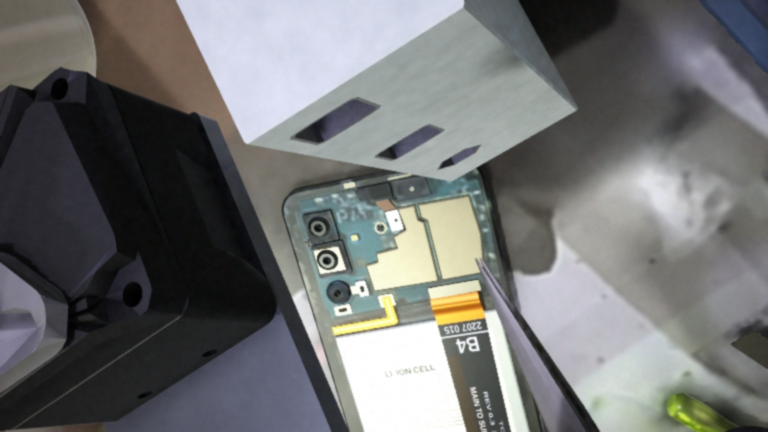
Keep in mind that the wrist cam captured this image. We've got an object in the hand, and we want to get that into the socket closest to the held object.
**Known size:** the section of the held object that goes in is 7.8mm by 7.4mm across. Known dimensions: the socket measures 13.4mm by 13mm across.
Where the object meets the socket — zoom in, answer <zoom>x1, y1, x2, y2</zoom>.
<zoom>290, 22, 700, 432</zoom>
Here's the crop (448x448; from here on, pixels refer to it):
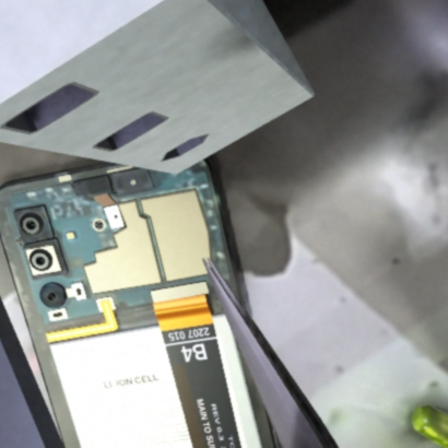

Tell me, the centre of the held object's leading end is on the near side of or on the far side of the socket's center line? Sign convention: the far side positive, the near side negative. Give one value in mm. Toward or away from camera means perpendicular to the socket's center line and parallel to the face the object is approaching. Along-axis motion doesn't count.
-2.0

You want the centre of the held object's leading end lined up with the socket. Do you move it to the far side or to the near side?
far side

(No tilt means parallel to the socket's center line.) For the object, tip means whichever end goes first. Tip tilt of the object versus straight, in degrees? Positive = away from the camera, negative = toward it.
+2°

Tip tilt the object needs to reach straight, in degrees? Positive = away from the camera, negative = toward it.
-2°

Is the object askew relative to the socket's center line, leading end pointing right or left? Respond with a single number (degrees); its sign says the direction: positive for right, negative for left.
-1

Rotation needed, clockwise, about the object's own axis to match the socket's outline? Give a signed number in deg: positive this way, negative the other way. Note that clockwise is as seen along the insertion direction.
5

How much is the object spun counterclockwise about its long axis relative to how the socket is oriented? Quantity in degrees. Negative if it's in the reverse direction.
5

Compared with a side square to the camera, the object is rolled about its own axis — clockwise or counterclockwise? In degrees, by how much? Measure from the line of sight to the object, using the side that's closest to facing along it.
counterclockwise, 18°
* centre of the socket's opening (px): (131, 132)
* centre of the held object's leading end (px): (205, 258)
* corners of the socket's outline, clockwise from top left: (93, 145), (149, 112), (166, 119), (114, 150)
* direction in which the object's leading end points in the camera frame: [-0.46, -0.86, 0.21]
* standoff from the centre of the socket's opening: 30.6 mm
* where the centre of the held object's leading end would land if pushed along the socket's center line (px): (137, 126)
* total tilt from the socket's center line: 3°
